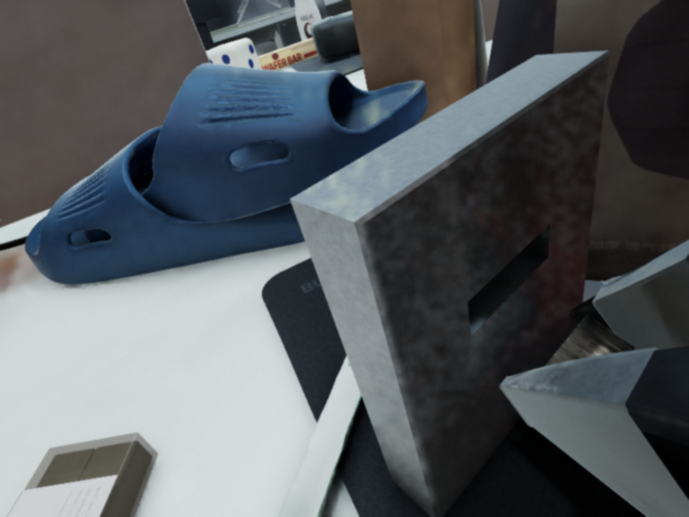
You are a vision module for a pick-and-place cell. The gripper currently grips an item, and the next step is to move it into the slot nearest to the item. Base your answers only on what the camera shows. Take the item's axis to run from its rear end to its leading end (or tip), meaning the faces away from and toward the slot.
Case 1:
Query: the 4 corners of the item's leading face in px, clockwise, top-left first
[586, 314], [576, 326], [515, 401], [523, 391]

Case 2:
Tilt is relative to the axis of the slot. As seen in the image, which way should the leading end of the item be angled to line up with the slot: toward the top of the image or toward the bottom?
bottom

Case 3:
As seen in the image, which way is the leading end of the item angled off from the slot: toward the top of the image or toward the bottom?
top

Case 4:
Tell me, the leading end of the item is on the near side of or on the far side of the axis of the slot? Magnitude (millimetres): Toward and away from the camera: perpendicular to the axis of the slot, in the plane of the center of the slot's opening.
16 mm to the far side

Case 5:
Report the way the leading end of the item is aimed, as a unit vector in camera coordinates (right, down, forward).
[-0.68, -0.55, 0.49]

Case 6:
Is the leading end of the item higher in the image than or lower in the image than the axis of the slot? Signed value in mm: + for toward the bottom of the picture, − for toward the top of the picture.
+14

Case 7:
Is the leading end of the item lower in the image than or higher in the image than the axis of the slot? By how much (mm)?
14 mm lower

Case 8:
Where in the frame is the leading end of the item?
[552, 356]

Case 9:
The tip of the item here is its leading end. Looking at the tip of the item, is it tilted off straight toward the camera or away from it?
Toward

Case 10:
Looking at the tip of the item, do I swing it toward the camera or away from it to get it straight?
Away

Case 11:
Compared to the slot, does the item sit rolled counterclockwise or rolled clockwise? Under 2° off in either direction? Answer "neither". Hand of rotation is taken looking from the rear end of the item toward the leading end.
neither

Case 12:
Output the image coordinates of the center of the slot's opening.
[512, 277]

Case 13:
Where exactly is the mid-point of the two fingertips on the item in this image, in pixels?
[556, 364]

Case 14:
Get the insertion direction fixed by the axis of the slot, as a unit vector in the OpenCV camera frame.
[-0.63, -0.30, 0.71]
